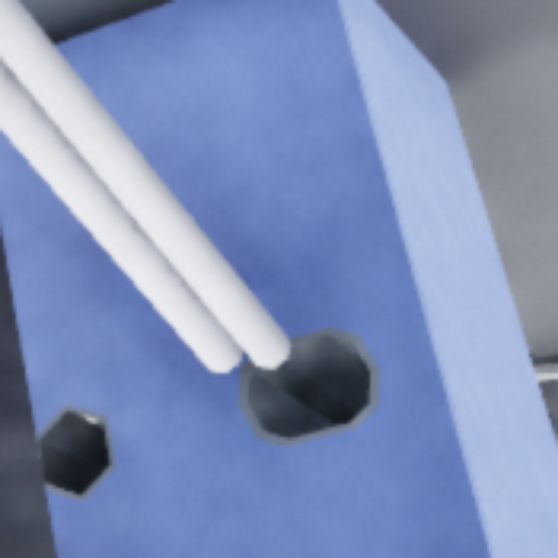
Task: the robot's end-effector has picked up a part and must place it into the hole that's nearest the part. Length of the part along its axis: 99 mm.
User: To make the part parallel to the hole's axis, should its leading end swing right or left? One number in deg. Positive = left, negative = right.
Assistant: +1

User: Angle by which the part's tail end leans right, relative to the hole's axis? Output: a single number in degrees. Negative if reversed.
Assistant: -1

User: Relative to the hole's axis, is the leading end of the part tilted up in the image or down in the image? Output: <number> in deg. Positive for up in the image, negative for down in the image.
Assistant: -14

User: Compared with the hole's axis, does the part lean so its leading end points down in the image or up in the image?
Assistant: down

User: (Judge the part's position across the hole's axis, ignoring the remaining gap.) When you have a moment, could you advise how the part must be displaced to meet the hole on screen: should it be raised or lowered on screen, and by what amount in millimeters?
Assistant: Lowered, 1 mm

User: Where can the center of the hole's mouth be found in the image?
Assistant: [308, 386]

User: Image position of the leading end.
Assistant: [250, 355]

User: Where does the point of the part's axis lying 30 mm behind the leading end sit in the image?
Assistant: [63, 129]

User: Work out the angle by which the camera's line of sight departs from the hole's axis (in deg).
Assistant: 24°

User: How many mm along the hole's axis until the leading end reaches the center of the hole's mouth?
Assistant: 8 mm

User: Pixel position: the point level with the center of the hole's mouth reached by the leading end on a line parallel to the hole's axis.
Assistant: [288, 380]

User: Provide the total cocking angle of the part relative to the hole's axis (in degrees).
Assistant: 14°
